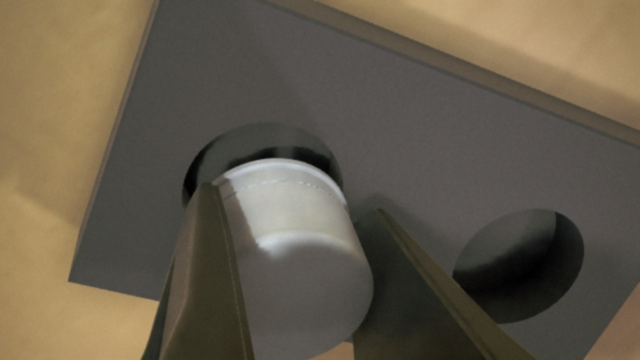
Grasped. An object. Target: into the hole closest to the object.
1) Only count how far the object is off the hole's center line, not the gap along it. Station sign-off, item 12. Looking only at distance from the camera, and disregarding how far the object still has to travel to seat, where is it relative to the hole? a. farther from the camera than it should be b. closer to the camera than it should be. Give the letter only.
a

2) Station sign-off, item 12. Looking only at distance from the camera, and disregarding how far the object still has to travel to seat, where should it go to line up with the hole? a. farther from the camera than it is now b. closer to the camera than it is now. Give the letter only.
b

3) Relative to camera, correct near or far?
Near

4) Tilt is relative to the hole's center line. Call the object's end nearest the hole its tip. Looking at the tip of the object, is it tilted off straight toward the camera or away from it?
Toward
